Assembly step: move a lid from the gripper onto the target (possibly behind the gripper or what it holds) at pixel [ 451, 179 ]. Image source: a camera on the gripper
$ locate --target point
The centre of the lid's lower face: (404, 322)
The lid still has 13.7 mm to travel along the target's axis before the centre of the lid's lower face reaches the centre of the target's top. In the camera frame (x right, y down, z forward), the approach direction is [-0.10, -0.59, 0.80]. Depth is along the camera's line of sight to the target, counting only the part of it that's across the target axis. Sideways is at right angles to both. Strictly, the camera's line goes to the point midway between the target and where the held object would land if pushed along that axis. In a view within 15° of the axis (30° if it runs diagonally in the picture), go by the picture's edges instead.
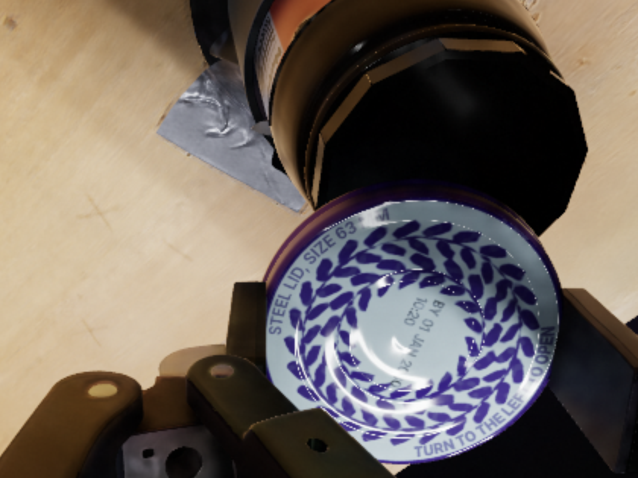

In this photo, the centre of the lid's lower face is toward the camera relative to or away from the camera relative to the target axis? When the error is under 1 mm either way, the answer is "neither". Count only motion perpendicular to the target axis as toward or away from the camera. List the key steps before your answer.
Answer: Leading end at (404, 322), target at (451, 179)
Gap along the axis ≈ 13.7 mm
Pushed straight on, it lands at (390, 284)
Its miss has a component of 69.6 px away from the camera
Scale that way ≈ 3.44 px/mm
Offset = 69.6 / 3.44 = 20.2 mm
Answer: Away
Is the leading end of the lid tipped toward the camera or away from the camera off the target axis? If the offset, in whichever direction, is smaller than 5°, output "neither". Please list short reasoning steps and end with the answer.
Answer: If it were straight, the lid would be seen about 44° from end-on
It's seen about 29° from end-on
Its back end leans 44 - 29 = 15° toward the camera, so its leading end points away from the camera
Answer: Away
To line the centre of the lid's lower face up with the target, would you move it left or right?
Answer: Right
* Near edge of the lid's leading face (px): (339, 195)
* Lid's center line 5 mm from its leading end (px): (408, 333)
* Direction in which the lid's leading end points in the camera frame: [0.00, -0.38, 0.93]
